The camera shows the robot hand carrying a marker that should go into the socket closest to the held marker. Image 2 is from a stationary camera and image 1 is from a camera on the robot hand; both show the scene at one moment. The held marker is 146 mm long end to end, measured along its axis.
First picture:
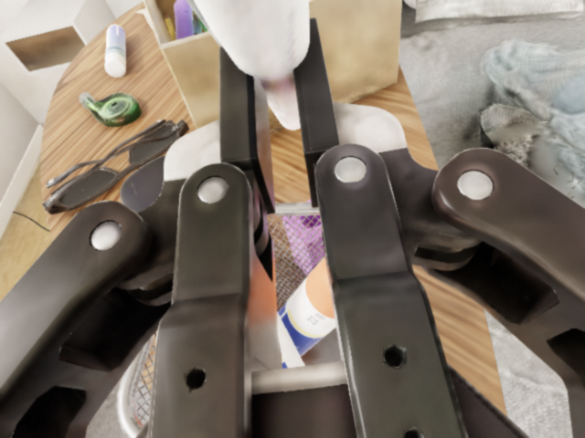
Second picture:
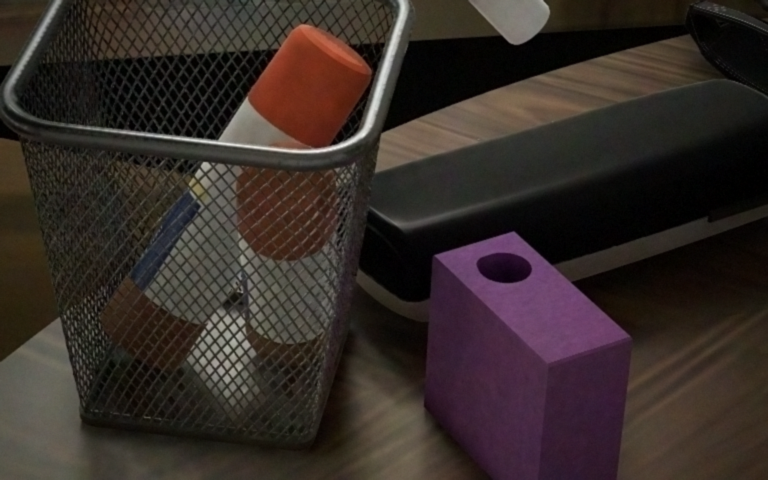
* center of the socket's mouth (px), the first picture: [312, 217]
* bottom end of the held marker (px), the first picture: [293, 115]
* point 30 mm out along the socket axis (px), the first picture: [305, 184]
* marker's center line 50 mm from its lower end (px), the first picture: [285, 91]
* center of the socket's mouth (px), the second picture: [503, 267]
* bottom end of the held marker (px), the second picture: [530, 26]
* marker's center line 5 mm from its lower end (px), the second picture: [518, 13]
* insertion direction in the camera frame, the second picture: [-0.04, 0.83, 0.55]
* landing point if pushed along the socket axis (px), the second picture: [511, 269]
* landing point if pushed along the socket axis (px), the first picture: [313, 214]
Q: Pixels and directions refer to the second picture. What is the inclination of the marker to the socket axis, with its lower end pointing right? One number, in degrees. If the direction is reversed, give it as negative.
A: 42.5
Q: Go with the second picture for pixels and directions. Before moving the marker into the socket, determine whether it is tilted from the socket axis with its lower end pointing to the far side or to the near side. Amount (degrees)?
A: far side, 6.0°
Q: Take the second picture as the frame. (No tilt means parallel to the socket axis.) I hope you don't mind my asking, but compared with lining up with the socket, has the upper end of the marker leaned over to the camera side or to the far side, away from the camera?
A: Camera side
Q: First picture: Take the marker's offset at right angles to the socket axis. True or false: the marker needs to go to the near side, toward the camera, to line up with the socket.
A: True
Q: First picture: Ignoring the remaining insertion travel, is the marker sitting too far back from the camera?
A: Yes.
